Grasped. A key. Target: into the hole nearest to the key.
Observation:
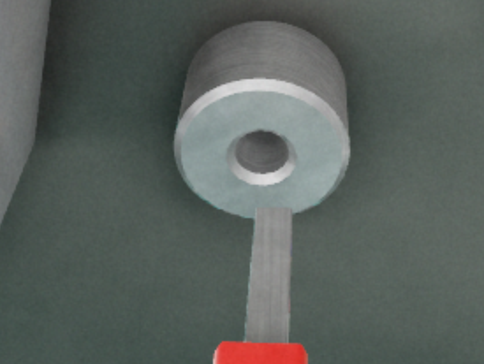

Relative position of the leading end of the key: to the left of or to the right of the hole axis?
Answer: right
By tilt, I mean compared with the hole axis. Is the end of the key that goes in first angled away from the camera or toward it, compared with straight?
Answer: away
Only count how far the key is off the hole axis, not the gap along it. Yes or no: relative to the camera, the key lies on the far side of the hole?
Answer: No
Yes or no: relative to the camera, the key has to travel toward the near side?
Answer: No
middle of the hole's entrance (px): (261, 157)
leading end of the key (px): (274, 220)
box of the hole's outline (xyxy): [228, 130, 294, 183]
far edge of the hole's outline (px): (260, 183)
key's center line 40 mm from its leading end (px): (266, 354)
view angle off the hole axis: 38 degrees
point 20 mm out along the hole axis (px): (257, 210)
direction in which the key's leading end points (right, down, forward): [0.02, -0.52, 0.85]
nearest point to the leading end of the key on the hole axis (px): (255, 237)
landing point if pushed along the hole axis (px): (277, 140)
